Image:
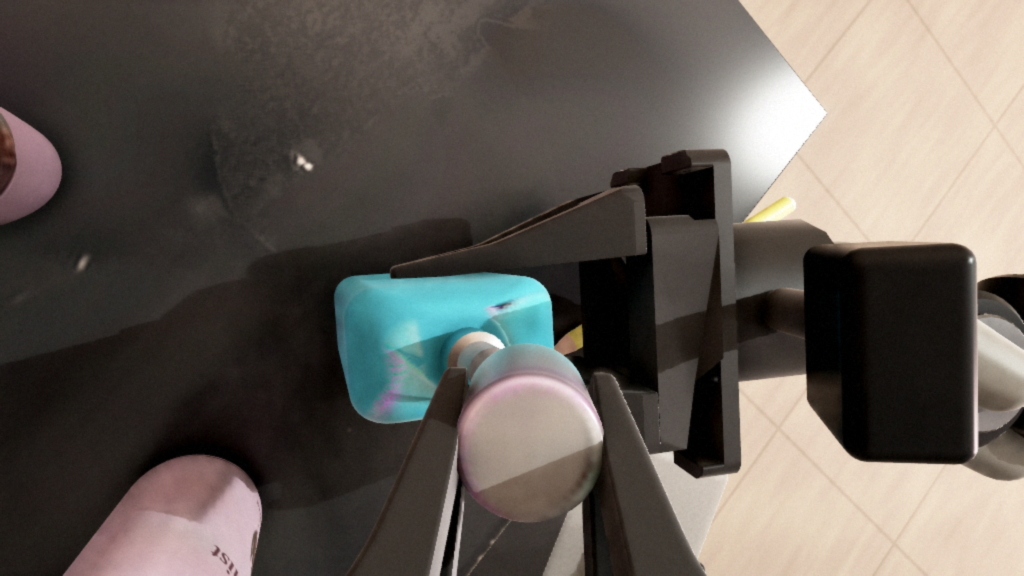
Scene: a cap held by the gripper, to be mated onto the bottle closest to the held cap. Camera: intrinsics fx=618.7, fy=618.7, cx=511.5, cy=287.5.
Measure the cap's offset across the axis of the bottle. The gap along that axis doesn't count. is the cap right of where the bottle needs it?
yes
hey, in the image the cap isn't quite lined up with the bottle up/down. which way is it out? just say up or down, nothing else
down
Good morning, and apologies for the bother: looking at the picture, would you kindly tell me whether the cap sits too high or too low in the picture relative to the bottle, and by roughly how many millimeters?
Too low, by 1.9 mm
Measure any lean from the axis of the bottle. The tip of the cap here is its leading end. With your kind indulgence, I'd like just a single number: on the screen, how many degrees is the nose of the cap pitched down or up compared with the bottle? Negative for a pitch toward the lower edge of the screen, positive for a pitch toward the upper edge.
+2°
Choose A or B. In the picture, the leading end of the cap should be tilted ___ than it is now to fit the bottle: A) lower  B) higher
A
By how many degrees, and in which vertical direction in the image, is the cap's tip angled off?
2° up
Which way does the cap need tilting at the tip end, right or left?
Left
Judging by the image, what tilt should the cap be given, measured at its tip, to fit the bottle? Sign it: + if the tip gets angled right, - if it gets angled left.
-18°
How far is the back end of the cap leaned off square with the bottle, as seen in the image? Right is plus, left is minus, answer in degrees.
-18°
